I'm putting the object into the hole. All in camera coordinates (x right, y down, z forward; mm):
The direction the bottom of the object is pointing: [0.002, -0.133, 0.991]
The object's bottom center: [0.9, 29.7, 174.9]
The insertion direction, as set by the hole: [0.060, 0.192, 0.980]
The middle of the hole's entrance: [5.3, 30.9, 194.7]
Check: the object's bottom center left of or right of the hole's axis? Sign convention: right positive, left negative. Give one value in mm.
-3.2
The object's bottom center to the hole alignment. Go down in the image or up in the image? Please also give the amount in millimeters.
2.7 mm up
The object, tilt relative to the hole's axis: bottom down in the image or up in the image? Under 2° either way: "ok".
Up
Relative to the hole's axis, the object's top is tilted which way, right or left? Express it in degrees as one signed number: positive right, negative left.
3
